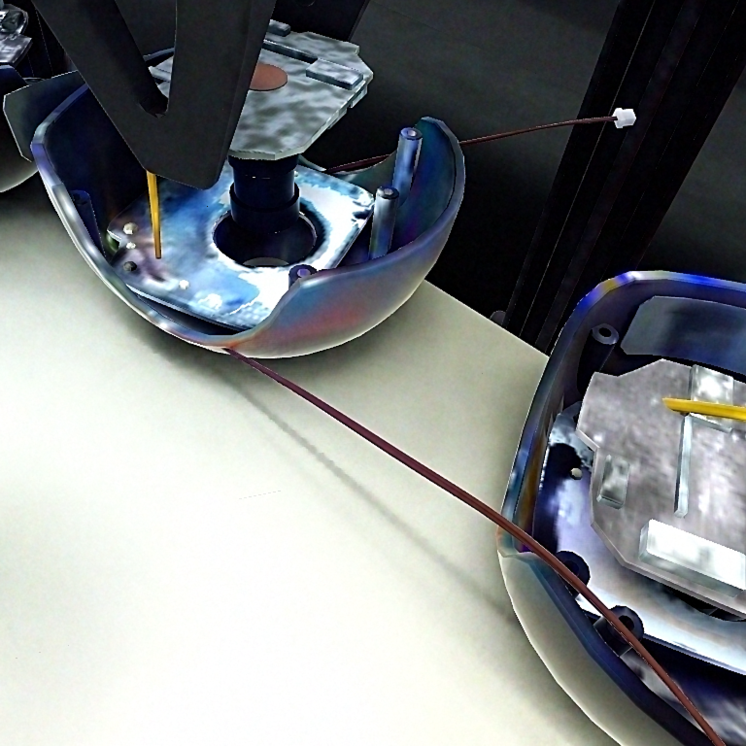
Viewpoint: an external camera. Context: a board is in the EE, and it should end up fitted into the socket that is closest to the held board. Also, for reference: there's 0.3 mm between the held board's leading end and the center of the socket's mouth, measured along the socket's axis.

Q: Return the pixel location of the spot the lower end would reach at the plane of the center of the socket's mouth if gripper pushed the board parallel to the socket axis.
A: (265, 214)
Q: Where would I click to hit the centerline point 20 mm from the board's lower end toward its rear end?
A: (262, 137)
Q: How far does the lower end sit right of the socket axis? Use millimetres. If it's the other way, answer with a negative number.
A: 0.2
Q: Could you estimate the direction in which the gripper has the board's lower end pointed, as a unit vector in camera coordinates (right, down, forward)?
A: [-0.09, 0.64, 0.77]
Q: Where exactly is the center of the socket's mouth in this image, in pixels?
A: (265, 233)
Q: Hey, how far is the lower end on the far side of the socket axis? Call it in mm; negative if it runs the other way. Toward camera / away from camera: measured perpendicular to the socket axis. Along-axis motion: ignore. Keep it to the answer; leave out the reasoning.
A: 7.0
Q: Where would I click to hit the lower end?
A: (265, 213)
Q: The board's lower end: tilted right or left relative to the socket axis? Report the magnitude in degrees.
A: 1° right
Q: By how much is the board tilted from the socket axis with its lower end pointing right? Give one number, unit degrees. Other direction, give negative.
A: 1
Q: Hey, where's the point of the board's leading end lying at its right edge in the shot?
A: (299, 213)
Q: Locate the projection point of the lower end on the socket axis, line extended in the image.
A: (265, 232)
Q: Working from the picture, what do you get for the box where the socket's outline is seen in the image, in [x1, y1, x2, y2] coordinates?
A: [213, 202, 316, 266]
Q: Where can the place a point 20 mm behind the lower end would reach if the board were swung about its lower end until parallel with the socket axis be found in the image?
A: (264, 137)
